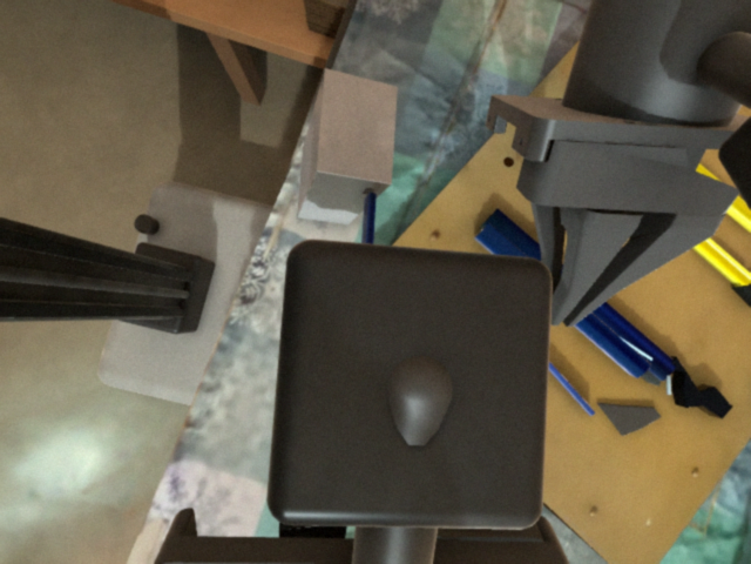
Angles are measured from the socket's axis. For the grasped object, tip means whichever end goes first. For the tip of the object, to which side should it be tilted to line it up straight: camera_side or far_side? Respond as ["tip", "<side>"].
["tip", "camera_side"]
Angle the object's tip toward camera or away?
toward
